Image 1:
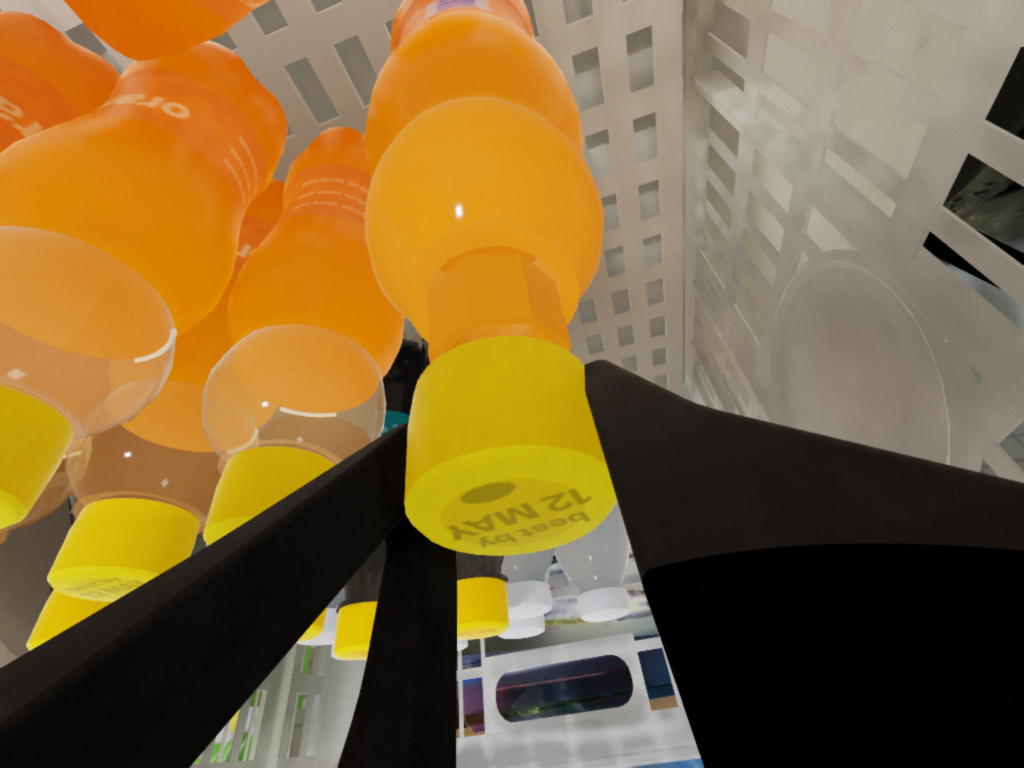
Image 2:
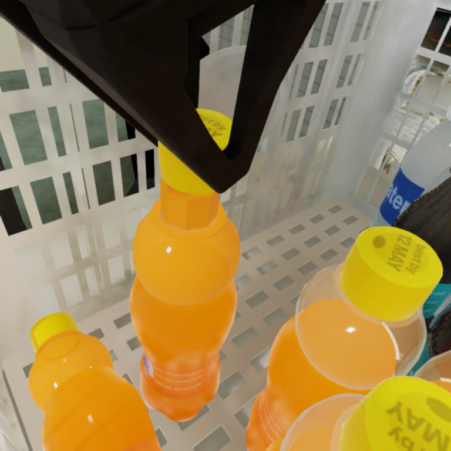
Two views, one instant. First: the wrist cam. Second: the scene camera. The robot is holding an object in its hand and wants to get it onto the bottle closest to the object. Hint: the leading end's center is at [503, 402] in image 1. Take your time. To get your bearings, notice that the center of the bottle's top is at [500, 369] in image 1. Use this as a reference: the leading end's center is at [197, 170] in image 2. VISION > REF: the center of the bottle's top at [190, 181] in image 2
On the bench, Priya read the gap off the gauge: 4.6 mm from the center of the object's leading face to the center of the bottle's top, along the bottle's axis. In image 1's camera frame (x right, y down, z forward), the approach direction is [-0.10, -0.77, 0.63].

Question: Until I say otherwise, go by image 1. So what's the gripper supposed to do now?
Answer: Tilt the object's back end 3° farther from the camera, pivoting on its leading end. Shift the object 2.6 mm closer to the camera. Then guide it straight on.
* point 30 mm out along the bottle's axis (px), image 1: [523, 564]
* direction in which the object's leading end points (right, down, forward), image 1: [-0.08, -0.73, 0.67]
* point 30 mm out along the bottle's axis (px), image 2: [194, 107]
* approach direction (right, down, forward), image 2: [-0.11, 0.74, 0.66]
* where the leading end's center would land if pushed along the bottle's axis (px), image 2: [197, 181]
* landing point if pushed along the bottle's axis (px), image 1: [501, 379]
